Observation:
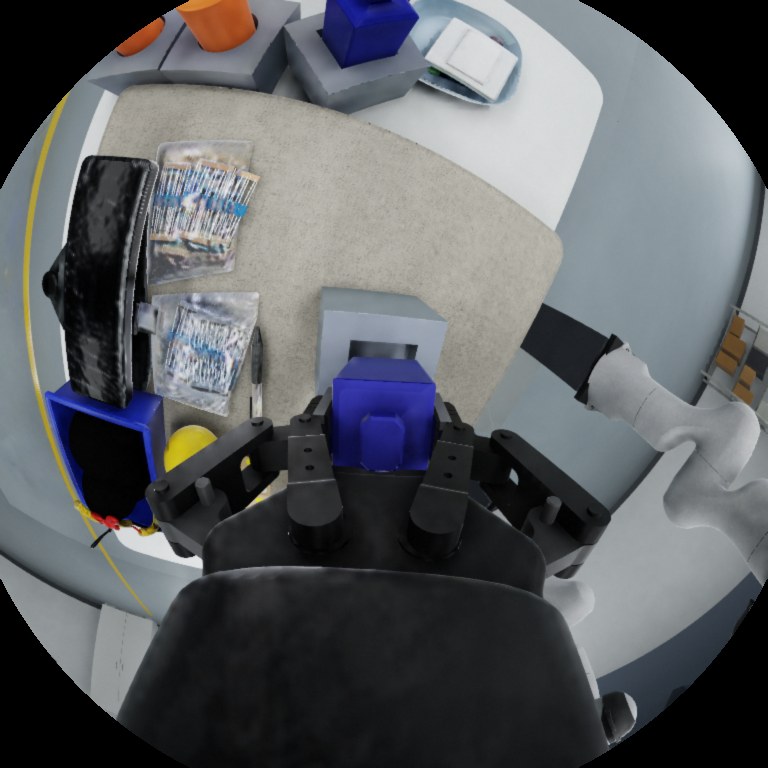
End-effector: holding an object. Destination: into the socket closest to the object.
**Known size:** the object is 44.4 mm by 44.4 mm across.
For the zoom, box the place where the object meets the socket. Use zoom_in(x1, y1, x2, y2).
zoom_in(280, 310, 530, 560)
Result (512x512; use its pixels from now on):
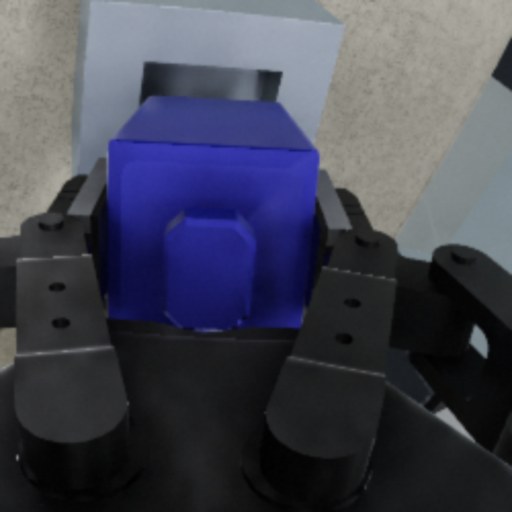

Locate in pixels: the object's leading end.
(211, 163)

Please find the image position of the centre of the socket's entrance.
(204, 129)

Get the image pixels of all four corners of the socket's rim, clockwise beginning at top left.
(143, 60), (283, 70), (256, 188), (129, 186)

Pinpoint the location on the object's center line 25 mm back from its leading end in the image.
(210, 182)

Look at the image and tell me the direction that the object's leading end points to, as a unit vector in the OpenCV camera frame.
[0.01, -0.21, 0.98]

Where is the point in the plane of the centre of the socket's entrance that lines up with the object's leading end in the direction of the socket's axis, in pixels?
(201, 139)

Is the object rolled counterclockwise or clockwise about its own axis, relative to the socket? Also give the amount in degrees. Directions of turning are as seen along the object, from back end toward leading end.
4° counterclockwise

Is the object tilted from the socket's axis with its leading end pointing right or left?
right

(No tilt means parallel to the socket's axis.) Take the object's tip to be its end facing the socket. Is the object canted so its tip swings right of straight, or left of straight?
Right

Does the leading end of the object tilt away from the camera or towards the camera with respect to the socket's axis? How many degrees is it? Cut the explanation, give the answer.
23° away

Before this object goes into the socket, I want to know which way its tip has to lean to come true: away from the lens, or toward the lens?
Toward the lens

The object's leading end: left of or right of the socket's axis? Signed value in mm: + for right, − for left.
-2.3

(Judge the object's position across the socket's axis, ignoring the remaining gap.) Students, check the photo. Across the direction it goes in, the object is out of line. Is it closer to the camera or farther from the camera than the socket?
Farther

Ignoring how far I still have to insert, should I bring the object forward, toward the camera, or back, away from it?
I should bring it forward.

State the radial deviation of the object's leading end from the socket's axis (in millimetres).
4.0
